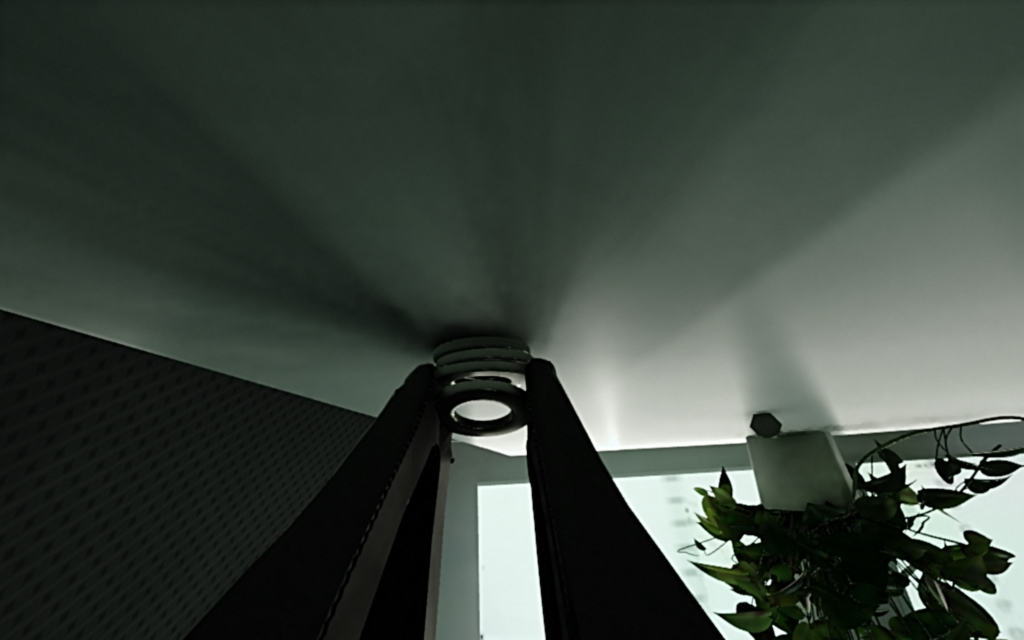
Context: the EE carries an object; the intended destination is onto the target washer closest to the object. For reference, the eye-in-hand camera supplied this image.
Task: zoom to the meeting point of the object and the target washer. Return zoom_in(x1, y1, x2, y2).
zoom_in(410, 270, 600, 460)
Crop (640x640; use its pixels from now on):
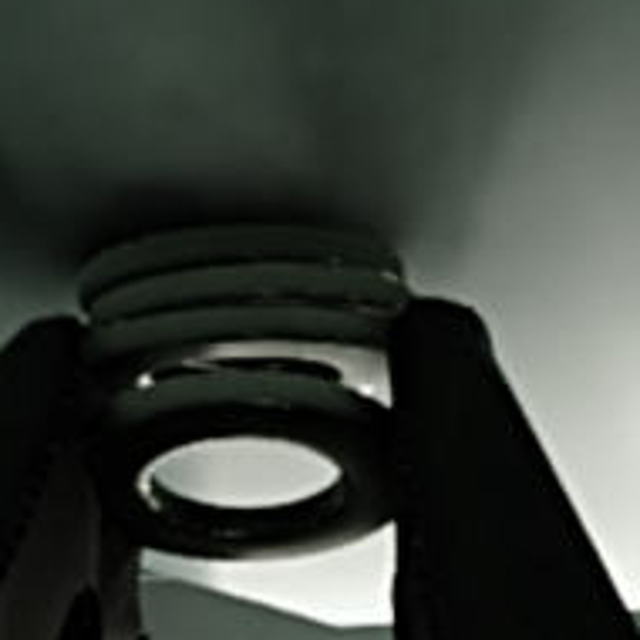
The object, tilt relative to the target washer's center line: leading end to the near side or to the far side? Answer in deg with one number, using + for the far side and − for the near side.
20
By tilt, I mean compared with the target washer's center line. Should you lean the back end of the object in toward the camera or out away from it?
away
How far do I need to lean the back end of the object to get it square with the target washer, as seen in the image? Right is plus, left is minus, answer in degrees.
2°
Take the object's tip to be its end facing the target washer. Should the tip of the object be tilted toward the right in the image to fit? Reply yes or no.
no
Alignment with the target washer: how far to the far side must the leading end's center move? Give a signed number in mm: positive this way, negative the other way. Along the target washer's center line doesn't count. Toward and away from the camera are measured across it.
0.6
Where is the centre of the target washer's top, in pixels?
[245, 381]
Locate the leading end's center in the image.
[246, 460]
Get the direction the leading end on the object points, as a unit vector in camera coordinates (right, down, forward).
[-0.03, -0.74, 0.67]
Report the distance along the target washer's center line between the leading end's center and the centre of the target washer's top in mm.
4.7 mm
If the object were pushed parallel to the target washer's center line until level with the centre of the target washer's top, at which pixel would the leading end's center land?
[244, 379]
